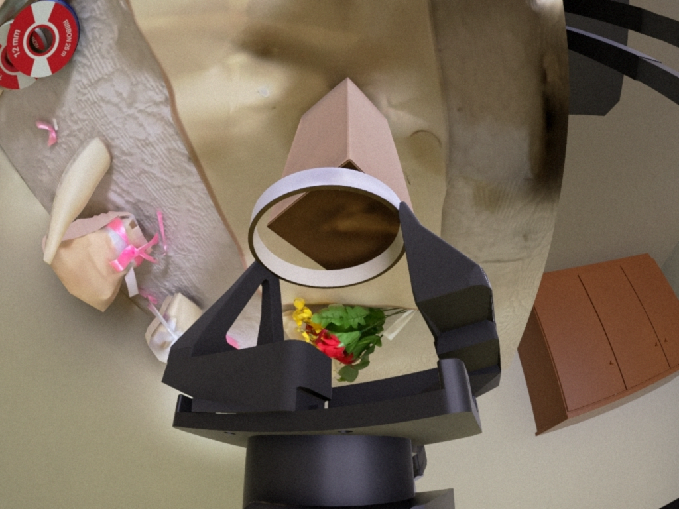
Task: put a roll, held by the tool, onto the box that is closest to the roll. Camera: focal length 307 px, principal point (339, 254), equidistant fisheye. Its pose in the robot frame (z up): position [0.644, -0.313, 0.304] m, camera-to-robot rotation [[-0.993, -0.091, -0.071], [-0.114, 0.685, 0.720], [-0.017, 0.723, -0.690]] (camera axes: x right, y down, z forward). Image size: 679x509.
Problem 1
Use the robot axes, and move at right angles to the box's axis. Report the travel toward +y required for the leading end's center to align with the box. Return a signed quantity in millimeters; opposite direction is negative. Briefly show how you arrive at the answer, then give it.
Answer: Move to the right ≈ 8.0 mm, along [-1.00, -0.08, 0.00]
Move away from the viewer ≈ 7.4 mm, along [-0.08, 1.00, 0.00]
y: 8.0 × -0.08 + 7.4 × 1.0 = 6.8 mm
So: 6.8
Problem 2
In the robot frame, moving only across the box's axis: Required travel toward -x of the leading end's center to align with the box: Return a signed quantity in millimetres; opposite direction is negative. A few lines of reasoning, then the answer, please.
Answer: Move to the right ≈ 8.0 mm, along [-1.00, -0.08, 0.00]
Move away from the viewer ≈ 7.4 mm, along [-0.08, 1.00, 0.00]
x: 8.0 × -1.0 + 7.4 × -0.08 = -8.6 mm
So: 8.6
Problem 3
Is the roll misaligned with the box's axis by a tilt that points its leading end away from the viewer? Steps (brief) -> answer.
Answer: If it were straight, the roll would be seen about 42° from end-on
It's seen about 48° from end-on
Its rear end leans 48 - 42 = 6° away from the viewer, so its leading end points toward the viewer
So: No
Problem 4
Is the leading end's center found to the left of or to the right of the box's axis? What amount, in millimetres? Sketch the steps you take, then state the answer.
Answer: Leading end at (328, 229), box at (343, 229)
Gap along the axis ≈ 9.1 mm
Pushed straight on, it lands at (329, 218)
Its miss has a component of 14.5 px to the left
Scale that way ≈ 1.82 px/mm
Offset = 14.5 / 1.82 = 8.0 mm
So: 8.0 mm left
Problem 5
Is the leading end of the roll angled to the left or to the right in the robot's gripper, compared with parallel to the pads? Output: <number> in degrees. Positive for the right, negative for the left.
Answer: 0
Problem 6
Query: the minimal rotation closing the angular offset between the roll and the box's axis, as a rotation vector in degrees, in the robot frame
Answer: [6, 4, 0]
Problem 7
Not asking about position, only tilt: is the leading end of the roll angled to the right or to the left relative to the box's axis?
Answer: Left
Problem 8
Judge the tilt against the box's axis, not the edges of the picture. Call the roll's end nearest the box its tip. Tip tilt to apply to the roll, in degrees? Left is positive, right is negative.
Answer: -4°
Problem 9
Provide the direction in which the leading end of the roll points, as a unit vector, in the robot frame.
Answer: [0.07, -0.11, -0.99]
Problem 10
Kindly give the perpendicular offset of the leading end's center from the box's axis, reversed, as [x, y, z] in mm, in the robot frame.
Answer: [-8.6, 6.8, 0.0]
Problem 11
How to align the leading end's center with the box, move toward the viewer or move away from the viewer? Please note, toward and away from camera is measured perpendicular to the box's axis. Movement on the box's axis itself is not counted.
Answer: Away
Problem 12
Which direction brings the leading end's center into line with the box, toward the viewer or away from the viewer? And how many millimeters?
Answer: 7.4 mm away
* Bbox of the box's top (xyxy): [265, 160, 419, 278]
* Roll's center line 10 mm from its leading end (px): (328, 244)
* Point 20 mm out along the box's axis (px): (342, 255)
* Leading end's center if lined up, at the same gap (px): (343, 240)
